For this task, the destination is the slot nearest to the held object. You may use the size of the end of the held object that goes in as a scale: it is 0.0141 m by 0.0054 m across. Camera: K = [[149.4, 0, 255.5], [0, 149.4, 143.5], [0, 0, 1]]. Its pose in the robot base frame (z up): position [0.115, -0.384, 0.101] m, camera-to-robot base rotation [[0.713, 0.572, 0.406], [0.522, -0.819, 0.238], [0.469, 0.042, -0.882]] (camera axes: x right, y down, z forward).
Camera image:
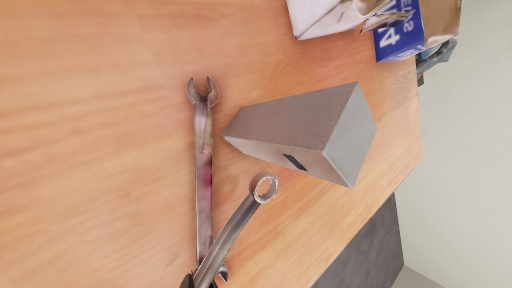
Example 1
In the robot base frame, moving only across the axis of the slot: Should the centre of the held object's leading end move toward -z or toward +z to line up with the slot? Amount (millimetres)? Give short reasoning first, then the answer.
Move to the right ≈ 7.1 mm, along [0.78, 0.00, 0.63]
Move away from the viewer ≈ 6.9 mm, along [0.63, 0.00, -0.78]
z: 7.1 × 0.63 + 6.9 × -0.78 = -0.9 mm
So: -z, 0.9 mm
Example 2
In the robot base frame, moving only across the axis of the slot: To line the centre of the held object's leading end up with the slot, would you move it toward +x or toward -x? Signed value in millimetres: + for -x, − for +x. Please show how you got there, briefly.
Move to the right ≈ 7.1 mm, along [0.78, 0.00, 0.63]
Move away from the viewer ≈ 6.9 mm, along [0.63, 0.00, -0.78]
x: 7.1 × 0.78 + 6.9 × 0.63 = 9.9 mm
So: -9.9
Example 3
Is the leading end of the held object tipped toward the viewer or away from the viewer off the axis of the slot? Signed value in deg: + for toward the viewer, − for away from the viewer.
6
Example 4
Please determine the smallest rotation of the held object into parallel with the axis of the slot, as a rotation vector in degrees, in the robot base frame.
[-5, 0, -3]
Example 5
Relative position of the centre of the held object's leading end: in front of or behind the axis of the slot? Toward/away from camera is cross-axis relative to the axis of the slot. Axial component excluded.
In front
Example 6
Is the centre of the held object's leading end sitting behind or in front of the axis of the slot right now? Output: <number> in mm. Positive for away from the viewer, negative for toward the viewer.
-6.9
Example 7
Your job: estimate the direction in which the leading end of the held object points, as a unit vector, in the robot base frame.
[-0.06, 0.99, 0.09]
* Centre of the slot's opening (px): [295, 162]
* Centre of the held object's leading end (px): [272, 173]
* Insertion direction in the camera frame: [0.52, -0.82, 0.24]
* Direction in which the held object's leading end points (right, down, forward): [0.52, -0.84, 0.13]
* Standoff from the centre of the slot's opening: 11.5 mm
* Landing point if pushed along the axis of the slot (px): [284, 152]
